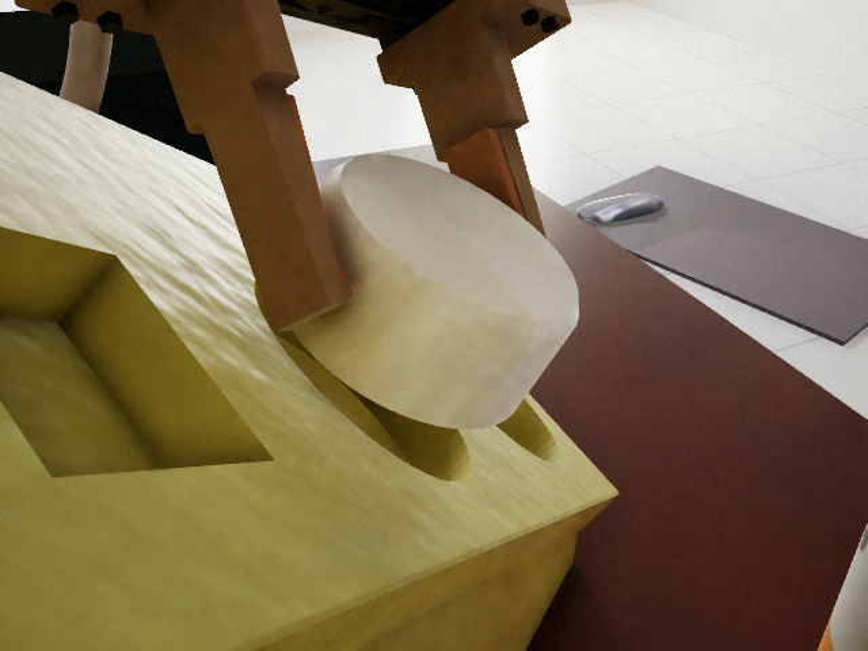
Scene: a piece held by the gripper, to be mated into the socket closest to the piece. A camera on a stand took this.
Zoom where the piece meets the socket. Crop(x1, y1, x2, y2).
crop(90, 100, 630, 640)
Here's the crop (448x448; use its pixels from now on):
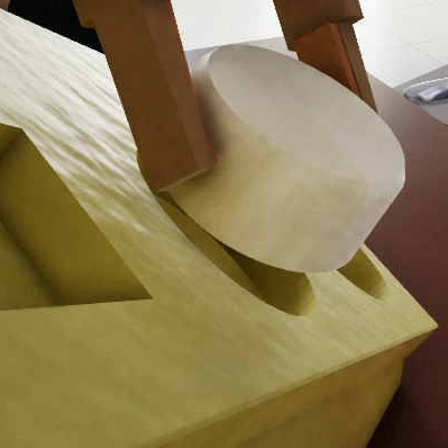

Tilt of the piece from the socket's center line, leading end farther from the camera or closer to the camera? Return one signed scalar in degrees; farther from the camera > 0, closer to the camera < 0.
18

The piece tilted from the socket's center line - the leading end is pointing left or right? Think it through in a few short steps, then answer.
Leading end at (260, 190)
20 mm back along its center line: (301, 121)
If it were straight, that would be at (321, 127)
The difference has a component of 17.9 px left
At about 4.59 px/mm, that's 17.9 / 4.59 = 3.9 mm
Its rear end leans asin(3.9 / 20) = 11° that way, so its leading end points right
Answer: right

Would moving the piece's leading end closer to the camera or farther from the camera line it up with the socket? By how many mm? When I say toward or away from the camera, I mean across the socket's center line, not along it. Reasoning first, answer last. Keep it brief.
Leading end at (260, 190), socket at (229, 225)
Gap along the axis ≈ 12.3 mm
Pushed straight in, it lands at (223, 228)
Its miss has a component of 6.2 px closer to the camera
Scale that way ≈ 1.2 px/mm
Offset = 6.2 / 1.2 = 5.2 mm
Answer: 5.2 mm farther

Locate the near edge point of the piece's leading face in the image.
(221, 242)

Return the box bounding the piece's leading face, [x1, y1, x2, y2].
[154, 120, 357, 273]

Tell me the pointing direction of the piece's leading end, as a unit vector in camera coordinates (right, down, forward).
[-0.46, 0.75, 0.48]
